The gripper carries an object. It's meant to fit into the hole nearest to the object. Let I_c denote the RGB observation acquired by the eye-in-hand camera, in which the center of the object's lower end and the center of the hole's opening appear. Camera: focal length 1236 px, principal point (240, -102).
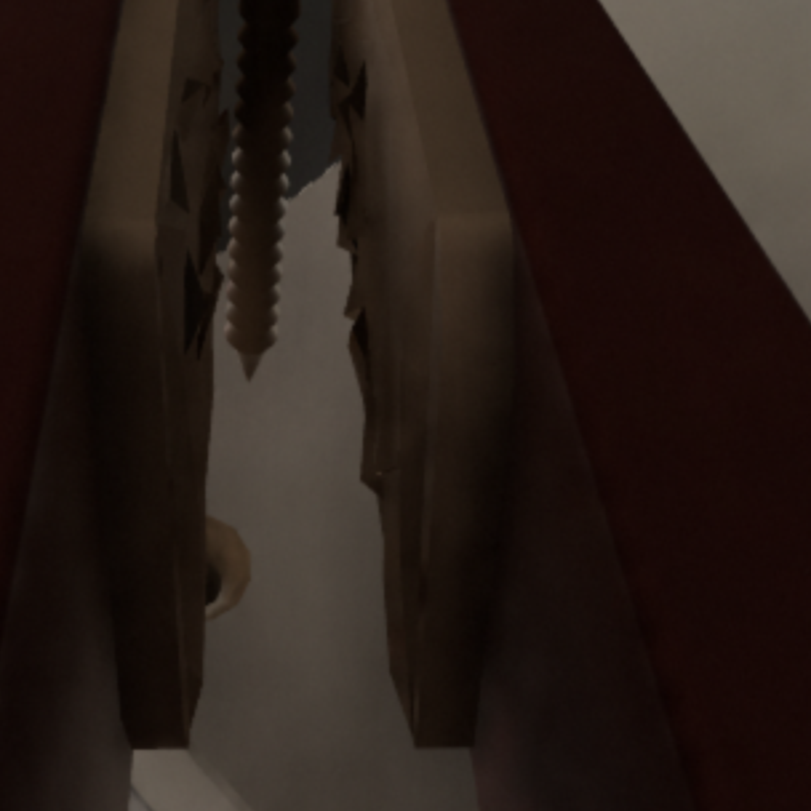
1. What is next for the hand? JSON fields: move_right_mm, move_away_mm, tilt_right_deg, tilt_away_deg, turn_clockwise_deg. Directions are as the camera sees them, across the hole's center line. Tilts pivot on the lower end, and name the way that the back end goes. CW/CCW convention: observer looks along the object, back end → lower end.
{"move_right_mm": -2.9, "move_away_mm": -4.3, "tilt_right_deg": 0, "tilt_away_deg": -5, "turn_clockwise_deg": 0}
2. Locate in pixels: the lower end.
(248, 384)
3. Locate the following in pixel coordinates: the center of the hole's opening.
(197, 566)
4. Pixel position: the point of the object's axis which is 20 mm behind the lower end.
(261, 150)
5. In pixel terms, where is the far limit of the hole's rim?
(200, 522)
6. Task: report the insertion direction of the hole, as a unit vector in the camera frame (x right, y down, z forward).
[-0.04, 0.85, 0.53]
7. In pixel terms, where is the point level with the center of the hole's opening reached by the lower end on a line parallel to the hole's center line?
(240, 511)
